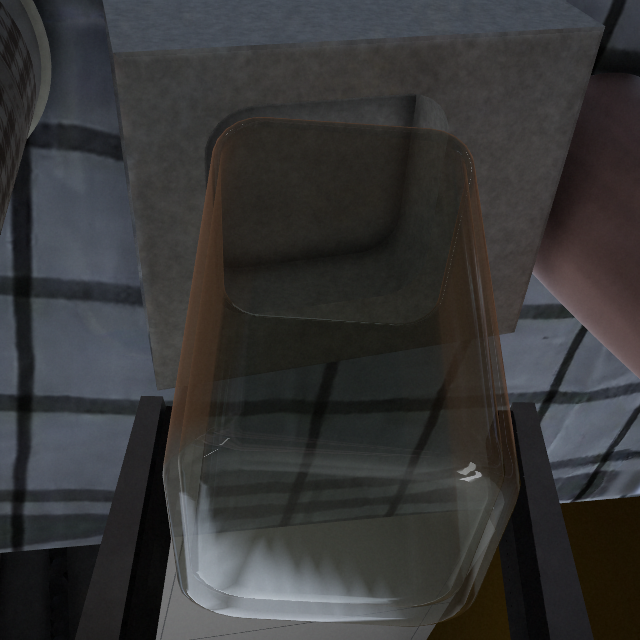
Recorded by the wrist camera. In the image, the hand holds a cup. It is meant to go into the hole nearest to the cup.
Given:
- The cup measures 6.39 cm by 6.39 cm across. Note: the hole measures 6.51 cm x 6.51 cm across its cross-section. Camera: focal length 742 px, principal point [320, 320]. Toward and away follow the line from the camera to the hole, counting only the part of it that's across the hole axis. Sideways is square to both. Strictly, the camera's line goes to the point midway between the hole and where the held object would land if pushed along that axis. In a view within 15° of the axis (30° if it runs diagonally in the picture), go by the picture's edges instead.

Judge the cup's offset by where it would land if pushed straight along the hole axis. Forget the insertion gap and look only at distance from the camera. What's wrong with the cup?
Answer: Too close to the camera.

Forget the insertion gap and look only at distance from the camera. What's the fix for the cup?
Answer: Move it away from the camera.

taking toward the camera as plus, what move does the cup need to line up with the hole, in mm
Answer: -1.3 mm

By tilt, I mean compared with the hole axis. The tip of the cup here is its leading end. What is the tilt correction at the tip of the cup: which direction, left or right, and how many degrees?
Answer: Left, 16°
